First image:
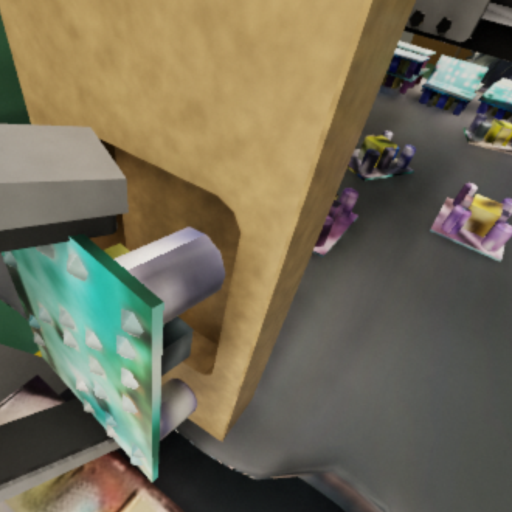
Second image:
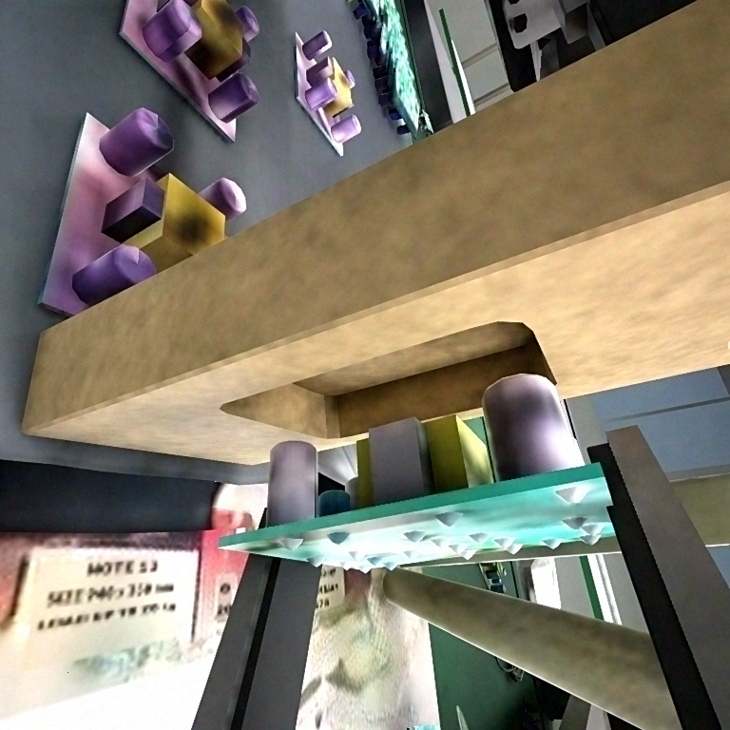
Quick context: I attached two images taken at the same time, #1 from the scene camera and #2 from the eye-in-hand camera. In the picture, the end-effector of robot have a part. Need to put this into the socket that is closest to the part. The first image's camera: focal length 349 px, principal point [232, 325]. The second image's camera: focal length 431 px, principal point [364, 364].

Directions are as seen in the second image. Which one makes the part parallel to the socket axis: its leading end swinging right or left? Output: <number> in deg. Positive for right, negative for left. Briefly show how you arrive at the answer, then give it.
Leading end at [425, 443]
10 mm back along its center line: [433, 499]
If it were straight, that would be at [434, 501]
The difference has a component of 1.0 px left
At about 5.93 px/mm, that's 1.0 / 5.93 = 0.2 mm
Its tail end leans asin(0.2 / 10) = 1° that way, so its leading end points right
Answer: -1

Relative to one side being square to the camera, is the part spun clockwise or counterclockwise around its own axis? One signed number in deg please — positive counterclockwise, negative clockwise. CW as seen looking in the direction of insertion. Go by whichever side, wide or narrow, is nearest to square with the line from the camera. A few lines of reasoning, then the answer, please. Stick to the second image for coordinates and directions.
Across its leading end, its midline runs from [315, 470] to [565, 409]
Square to the camera, that would run from [298, 458] to [563, 427]
So it's rolled about 19° counterclockwise
Answer: 19

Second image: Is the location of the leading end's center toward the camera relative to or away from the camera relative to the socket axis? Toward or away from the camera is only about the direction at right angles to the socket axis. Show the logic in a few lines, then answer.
The second image: leading end at [425, 443], socket at [395, 398]
The first image: leading end at [150, 301], socket at [152, 275]
Let g be the gap along the axis, d the offset away from the second image's camera, and s the offset to the right in the second image
s ≈ 4.3 mm
In the second image it looks 8.7 mm out along the axis: 0.96 g + 0.29 d - 0.01 s = 8.7
In the first image it looks 3.6 mm across the axis (down is positive): 0.97 d - 0.26 s = 3.6
Solving: g = 7.6 mm, d = 4.9 mm
Answer: Away

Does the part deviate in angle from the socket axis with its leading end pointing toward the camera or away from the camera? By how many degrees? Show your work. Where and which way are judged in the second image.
If it were straight, the part would be seen about 79° from end-on
It's seen about 69° from end-on
Its tail end leans 79 - 69 = 10° toward the camera, so its leading end points away from the camera
Answer: Away, 10°

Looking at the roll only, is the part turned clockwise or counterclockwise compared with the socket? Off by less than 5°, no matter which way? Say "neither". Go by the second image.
neither

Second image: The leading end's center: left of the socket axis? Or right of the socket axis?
Right

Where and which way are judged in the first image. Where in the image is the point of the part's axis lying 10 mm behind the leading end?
[106, 325]

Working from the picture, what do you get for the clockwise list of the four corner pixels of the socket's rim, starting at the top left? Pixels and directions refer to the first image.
[64, 119], [245, 209], [211, 380], [103, 309]

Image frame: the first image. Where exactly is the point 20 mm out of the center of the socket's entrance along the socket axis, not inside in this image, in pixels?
[80, 330]

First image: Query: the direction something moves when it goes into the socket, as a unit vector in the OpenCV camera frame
[0.54, -0.60, 0.59]

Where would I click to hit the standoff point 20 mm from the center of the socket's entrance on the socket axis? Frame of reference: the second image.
[410, 517]

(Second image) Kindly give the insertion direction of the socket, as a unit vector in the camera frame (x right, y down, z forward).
[-0.10, -0.92, 0.37]

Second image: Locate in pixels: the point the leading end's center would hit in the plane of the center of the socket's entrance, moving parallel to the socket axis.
[419, 403]

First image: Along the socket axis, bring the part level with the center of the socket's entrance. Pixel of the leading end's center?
[174, 281]

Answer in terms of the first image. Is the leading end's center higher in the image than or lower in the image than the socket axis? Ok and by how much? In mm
Lower, 3.8 mm

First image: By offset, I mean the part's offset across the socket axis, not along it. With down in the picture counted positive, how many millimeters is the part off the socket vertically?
3.8 mm

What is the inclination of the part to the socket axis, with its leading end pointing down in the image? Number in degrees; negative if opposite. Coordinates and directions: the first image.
9

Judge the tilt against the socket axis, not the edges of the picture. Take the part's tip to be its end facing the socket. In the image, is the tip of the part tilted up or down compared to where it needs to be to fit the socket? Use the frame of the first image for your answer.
down
